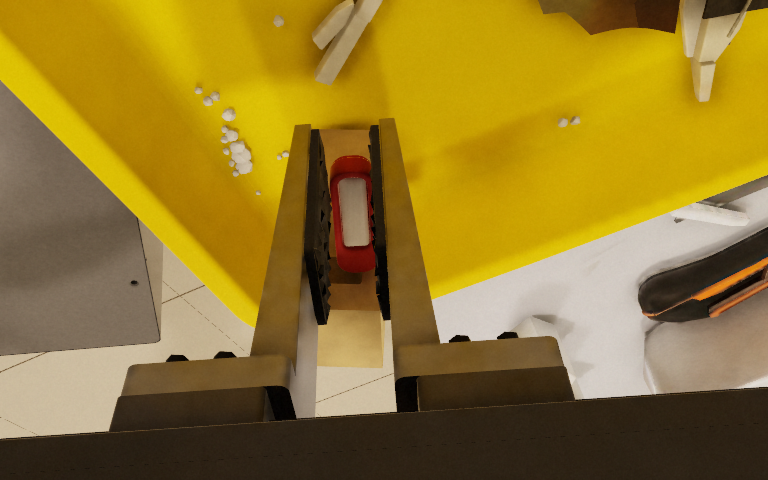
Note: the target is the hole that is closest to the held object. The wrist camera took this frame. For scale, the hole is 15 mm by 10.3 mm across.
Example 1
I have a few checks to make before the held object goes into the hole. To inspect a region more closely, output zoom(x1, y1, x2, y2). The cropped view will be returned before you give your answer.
zoom(300, 170, 460, 330)
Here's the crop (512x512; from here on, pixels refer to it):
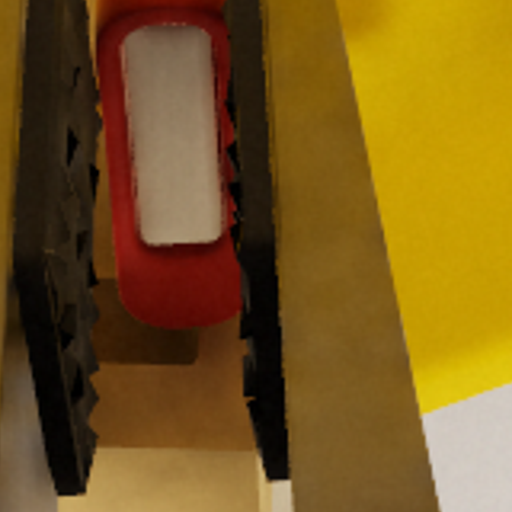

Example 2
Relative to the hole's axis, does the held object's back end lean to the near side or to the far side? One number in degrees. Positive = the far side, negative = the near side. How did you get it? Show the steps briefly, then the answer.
If it were straight, the held object would be seen about 39° from end-on
It's seen about 43° from end-on
Its back end leans 43 - 39 = 4° to the far side, so its leading end points to the near side
Answer: 4

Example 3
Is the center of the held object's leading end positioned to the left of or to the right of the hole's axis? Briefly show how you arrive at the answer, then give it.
Leading end at (187, 301), hole at (120, 320)
Gap along the axis ≈ 2.4 mm
Pushed straight in, it lands at (188, 317)
Its miss has a component of 68.8 px right
Scale that way ≈ 10.69 px/mm
Offset = 68.8 / 10.69 = 6.4 mm
Answer: right

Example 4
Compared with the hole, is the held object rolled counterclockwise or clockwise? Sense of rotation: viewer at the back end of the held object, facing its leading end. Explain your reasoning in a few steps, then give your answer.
Across its leading end, its midline runs from (138, 304) to (237, 298)
Matched to the hole, that would run from (138, 300) to (237, 302)
So it's rolled about 7° counterclockwise
Answer: counterclockwise

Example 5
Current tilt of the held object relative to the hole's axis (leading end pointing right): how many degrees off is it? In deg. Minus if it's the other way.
0

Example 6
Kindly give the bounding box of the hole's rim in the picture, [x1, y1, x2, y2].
[34, 276, 203, 365]

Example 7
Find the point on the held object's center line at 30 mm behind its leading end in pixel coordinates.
(169, 57)

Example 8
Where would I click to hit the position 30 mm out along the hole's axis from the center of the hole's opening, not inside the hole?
(95, 94)

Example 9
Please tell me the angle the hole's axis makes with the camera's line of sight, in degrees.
39°

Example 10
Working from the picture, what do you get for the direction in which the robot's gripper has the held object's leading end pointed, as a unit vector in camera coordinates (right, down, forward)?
[0.03, 0.70, 0.71]

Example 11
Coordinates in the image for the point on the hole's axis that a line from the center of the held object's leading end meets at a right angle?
(118, 304)
